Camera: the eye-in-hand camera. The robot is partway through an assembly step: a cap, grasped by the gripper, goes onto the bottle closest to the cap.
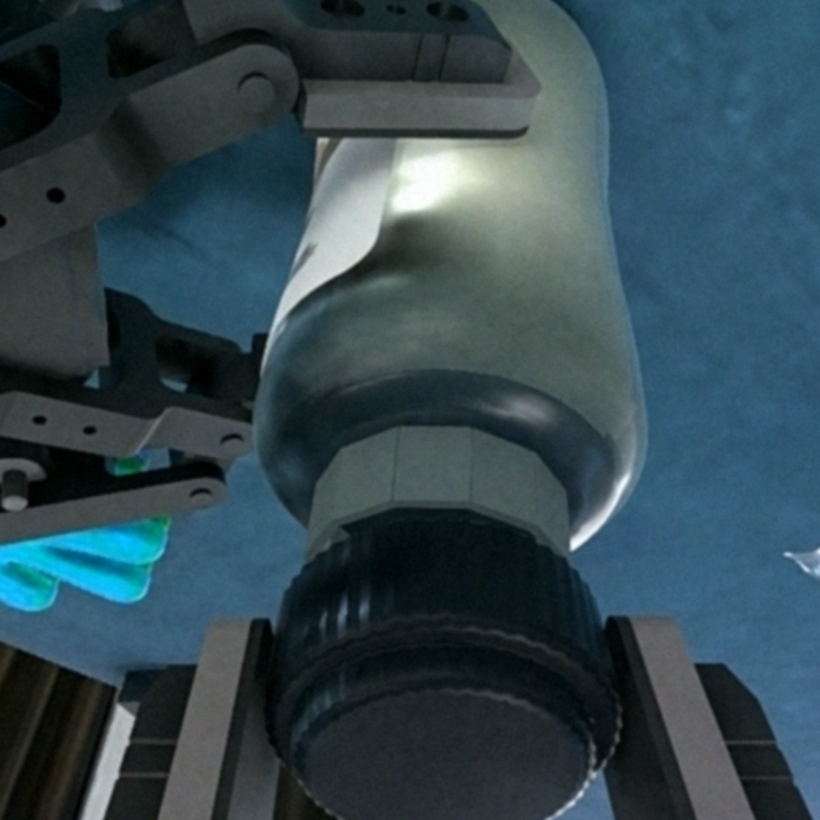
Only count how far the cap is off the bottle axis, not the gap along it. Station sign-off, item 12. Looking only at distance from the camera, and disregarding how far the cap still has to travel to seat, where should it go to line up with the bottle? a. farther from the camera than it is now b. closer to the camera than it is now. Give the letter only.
b

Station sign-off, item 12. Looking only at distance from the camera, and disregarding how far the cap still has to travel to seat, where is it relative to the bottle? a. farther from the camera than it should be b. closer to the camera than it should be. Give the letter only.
a

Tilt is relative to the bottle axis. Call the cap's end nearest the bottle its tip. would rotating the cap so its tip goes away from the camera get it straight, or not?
no

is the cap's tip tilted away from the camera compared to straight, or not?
yes

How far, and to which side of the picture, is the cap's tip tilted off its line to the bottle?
5° to the left

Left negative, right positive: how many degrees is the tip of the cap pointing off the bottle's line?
-5°
